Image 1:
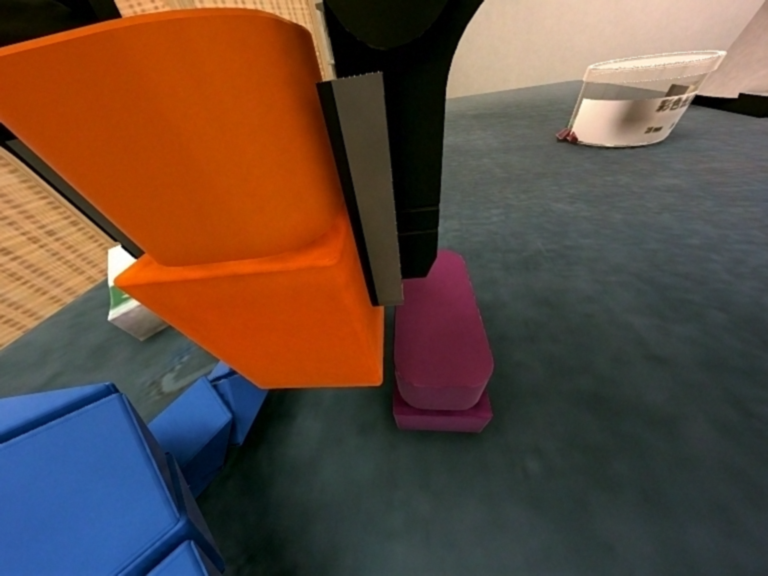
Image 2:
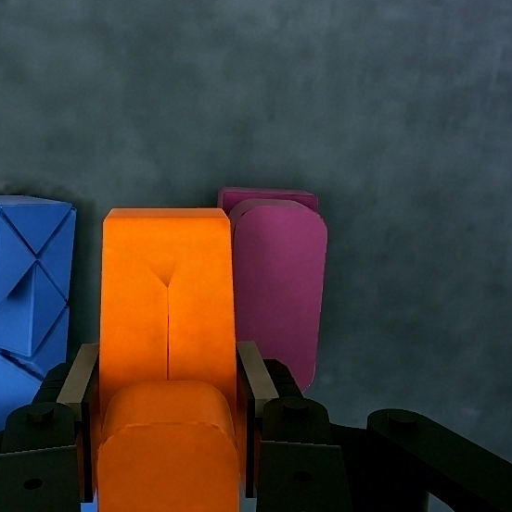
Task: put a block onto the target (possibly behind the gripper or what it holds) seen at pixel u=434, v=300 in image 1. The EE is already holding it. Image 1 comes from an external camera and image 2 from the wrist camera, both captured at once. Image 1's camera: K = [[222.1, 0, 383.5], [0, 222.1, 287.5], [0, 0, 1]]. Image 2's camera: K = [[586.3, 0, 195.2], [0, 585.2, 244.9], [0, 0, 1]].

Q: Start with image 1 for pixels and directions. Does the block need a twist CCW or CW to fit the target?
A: It needs a 3.1° twist CW.

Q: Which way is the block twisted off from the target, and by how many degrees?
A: Counterclockwise, 3.1°

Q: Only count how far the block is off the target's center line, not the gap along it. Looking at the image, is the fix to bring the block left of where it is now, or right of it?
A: The fix is to bring it right.
